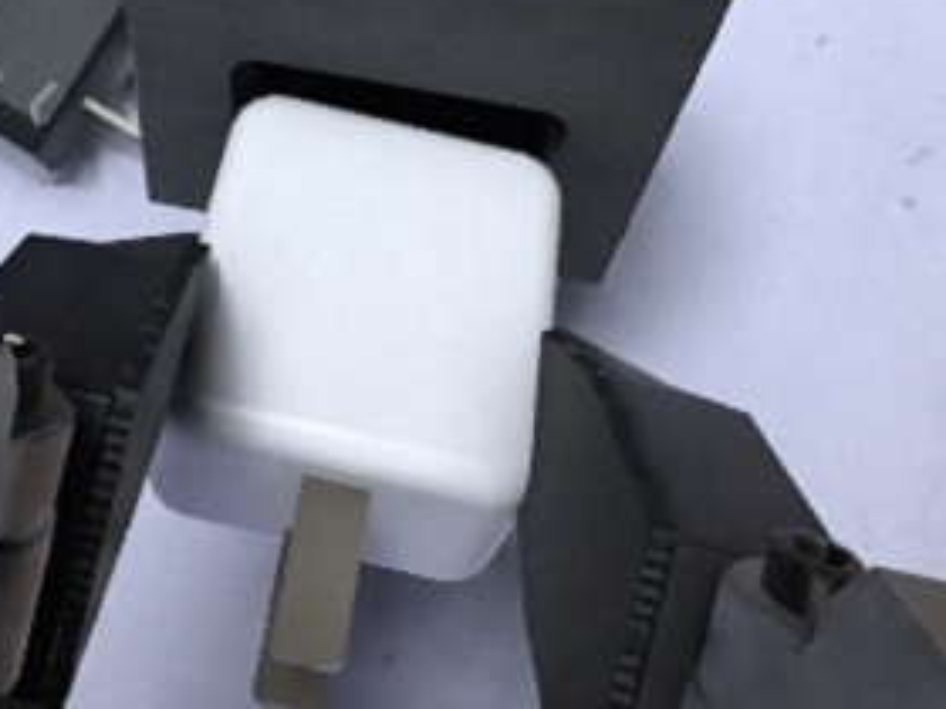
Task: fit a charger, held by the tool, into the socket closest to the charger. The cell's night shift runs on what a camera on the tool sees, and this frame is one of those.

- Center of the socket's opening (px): (391, 144)
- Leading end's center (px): (389, 172)
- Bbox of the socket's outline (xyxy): [230, 55, 574, 224]
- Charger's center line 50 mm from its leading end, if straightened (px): (302, 673)
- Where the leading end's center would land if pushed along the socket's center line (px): (393, 145)
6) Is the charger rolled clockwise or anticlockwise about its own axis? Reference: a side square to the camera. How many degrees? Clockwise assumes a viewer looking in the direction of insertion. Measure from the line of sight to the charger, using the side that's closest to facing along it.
Clockwise, 4 degrees
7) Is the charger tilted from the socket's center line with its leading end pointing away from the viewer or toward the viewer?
Away
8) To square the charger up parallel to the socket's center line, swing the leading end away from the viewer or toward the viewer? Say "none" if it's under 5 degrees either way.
Toward
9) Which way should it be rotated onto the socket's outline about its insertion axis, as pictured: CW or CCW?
CCW
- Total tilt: 6 degrees
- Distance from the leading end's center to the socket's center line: 0 mm
